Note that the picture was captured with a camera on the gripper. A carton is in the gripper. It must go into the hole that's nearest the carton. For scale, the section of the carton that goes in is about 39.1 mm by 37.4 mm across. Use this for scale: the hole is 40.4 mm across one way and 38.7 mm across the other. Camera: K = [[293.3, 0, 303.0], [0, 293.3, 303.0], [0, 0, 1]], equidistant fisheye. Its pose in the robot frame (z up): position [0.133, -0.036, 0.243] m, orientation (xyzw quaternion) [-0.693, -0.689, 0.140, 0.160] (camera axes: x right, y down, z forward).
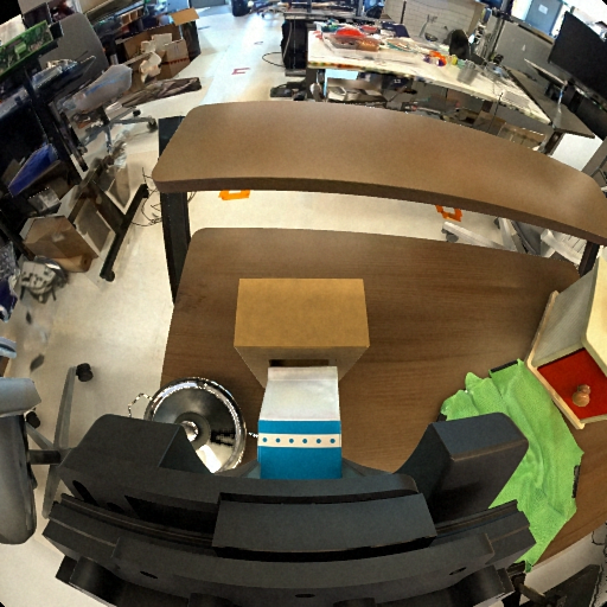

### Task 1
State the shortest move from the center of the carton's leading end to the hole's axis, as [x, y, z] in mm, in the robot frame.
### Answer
[0.0, 0.1, -25.1]
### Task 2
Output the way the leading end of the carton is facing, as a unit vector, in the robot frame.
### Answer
[-1.00, 0.00, 0.00]
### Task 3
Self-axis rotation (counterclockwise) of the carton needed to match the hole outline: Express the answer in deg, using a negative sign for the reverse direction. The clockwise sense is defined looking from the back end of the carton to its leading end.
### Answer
-8
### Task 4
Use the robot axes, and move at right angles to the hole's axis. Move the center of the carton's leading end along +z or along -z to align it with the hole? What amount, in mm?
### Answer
Hard to tell from this view: probably between 34.0 mm -z and 18.0 mm -z. I'd look again from closer, or from another side.
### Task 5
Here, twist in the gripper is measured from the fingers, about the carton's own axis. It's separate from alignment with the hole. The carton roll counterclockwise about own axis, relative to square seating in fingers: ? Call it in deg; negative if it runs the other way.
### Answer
+8
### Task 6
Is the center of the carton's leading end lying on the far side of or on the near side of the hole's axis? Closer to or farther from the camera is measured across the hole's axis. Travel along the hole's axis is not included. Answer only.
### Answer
near side
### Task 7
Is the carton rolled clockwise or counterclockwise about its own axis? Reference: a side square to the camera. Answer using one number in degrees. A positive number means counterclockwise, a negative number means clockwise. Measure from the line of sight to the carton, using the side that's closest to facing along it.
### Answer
+7
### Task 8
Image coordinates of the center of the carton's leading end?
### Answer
(302, 366)
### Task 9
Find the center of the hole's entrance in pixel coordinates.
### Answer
(301, 366)
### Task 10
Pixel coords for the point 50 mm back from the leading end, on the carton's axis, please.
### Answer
(302, 458)
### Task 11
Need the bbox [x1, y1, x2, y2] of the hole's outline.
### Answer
[266, 359, 337, 372]
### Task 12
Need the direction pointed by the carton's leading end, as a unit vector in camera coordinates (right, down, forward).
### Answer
[-0.01, -0.91, 0.41]
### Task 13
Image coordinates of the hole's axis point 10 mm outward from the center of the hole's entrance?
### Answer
(301, 382)
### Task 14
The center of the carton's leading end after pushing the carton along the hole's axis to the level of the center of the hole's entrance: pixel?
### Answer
(302, 357)
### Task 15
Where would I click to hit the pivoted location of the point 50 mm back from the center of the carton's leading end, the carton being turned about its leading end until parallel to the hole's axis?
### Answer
(303, 458)
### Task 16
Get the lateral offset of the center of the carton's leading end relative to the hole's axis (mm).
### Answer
25.1 mm
